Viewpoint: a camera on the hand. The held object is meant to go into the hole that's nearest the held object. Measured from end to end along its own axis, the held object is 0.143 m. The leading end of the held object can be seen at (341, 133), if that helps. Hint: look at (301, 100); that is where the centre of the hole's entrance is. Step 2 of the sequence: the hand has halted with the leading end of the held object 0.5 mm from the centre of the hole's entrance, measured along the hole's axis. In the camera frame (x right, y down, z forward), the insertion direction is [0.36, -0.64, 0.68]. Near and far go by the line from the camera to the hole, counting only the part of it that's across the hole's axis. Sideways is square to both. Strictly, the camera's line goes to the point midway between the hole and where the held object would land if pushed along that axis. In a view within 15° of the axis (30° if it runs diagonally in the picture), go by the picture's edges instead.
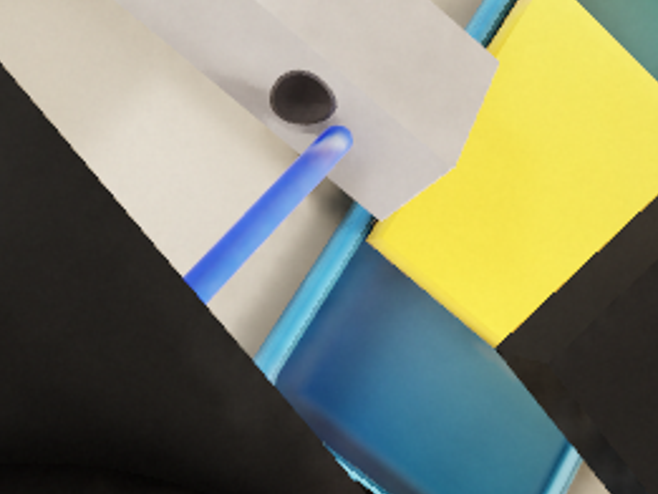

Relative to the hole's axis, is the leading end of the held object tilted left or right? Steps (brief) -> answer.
Leading end at (341, 133)
30 mm back along its center line: (252, 228)
If it were straight, that would be at (284, 238)
The difference has a component of 32.3 px left
At about 5.86 px/mm, that's 32.3 / 5.86 = 5.5 mm
Its tail end leans asin(5.5 / 30) = 11° that way, so its leading end points right
Answer: Right

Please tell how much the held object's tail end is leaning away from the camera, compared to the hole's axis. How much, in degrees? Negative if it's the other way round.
5

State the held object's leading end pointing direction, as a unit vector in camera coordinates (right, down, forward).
[0.54, -0.58, 0.61]

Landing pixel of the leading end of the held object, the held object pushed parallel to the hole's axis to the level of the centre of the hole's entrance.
(342, 131)
